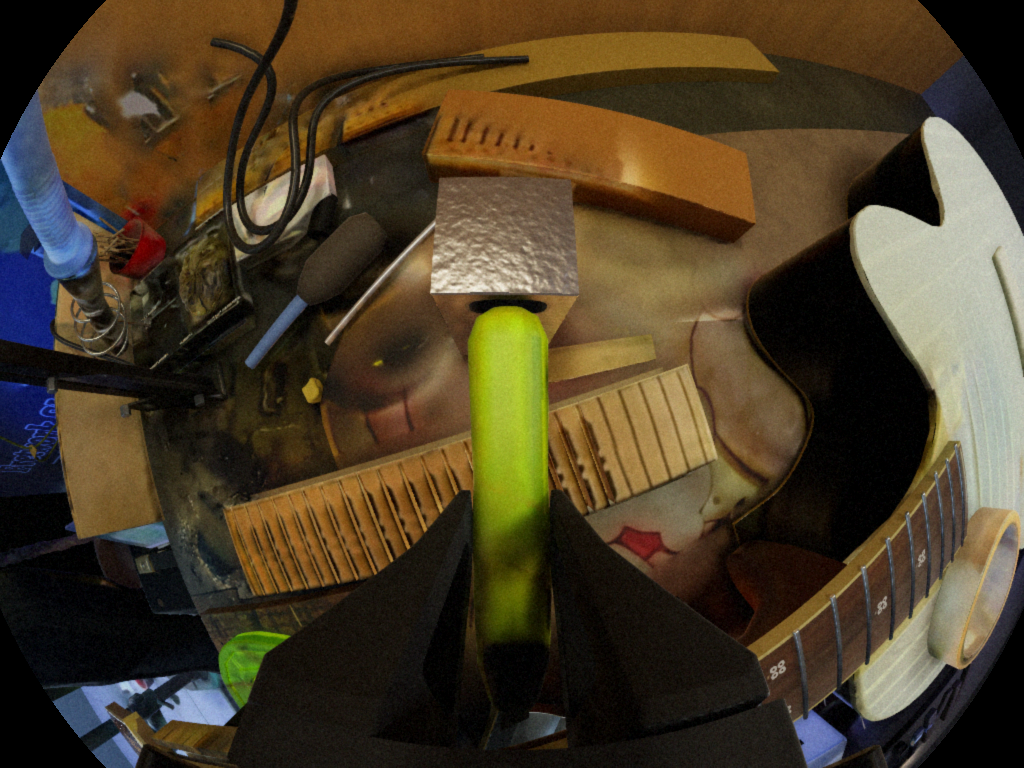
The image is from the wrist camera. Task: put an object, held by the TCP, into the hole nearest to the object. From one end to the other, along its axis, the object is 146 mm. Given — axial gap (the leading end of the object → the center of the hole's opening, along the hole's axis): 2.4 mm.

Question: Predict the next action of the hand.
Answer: Shift the object 4.2 mm farther from the camera. Then push it straight in.
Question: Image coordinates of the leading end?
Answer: x=507, y=310
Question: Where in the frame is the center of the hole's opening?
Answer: x=507, y=307
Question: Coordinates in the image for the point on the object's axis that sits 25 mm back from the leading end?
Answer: x=508, y=391
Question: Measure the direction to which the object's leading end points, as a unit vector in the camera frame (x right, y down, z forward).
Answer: [-0.02, -0.99, 0.13]
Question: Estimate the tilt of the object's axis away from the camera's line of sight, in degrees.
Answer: 71
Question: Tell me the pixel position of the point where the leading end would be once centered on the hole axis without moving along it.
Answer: x=507, y=314
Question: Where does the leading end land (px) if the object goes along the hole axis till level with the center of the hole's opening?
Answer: x=507, y=303
